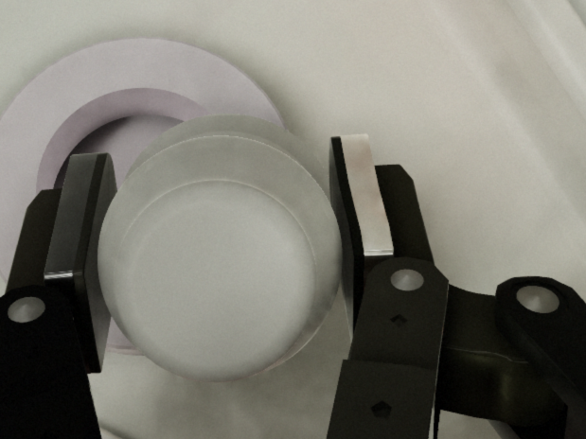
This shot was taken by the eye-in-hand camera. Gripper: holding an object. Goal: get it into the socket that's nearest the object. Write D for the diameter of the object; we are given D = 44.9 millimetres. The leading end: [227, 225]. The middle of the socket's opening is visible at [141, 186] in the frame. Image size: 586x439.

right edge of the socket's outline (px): [244, 188]
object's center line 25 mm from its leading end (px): [223, 241]
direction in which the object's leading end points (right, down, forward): [-0.04, -0.03, 1.00]
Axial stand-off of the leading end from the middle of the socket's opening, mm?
Unclear when looking along the axis: probably 4 to 29 mm. A look from the side would settle it.
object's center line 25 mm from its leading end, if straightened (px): [229, 201]
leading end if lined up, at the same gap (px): [134, 164]
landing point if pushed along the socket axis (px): [225, 241]
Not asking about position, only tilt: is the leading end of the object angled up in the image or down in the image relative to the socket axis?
up
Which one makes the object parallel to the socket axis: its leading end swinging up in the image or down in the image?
down
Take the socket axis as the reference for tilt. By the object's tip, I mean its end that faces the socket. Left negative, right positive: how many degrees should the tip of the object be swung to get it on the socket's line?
-2°
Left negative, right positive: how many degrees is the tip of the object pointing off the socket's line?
2°
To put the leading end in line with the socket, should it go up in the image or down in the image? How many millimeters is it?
12.1 mm up
